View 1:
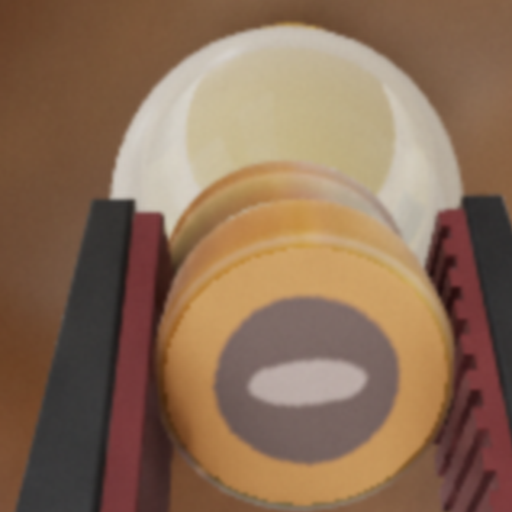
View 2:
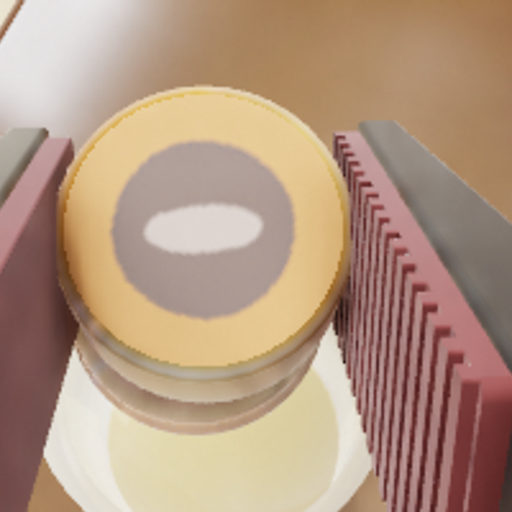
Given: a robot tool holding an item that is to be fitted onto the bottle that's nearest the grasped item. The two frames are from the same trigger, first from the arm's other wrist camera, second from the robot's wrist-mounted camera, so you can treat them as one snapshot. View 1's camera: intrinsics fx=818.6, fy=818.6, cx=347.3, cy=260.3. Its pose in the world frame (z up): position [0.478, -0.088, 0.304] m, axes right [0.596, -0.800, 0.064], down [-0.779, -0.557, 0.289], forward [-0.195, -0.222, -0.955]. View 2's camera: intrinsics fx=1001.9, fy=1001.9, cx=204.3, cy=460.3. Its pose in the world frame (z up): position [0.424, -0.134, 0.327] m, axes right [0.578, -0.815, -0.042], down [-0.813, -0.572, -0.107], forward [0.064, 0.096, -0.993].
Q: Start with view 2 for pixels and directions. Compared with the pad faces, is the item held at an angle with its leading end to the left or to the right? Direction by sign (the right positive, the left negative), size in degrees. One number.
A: +0.2
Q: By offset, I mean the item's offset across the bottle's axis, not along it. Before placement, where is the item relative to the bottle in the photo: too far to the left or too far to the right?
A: It's too far to the right.
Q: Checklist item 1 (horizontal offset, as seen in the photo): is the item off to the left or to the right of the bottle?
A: Right
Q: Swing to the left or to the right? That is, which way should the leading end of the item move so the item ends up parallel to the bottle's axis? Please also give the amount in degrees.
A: Right, 1.5°
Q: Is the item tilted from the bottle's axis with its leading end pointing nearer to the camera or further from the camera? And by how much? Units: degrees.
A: Further, 1.1°
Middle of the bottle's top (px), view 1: [287, 296]
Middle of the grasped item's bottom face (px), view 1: [302, 331]
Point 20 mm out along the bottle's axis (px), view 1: [286, 356]
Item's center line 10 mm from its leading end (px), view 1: [306, 367]
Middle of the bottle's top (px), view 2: [194, 297]
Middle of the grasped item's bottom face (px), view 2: [205, 266]
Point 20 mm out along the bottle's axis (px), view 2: [185, 248]
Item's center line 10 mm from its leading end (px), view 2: [203, 239]
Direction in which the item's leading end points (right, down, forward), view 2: [0.01, 0.09, 1.00]
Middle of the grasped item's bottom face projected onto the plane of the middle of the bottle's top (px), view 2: [209, 296]
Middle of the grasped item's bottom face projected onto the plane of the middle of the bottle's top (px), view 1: [301, 295]
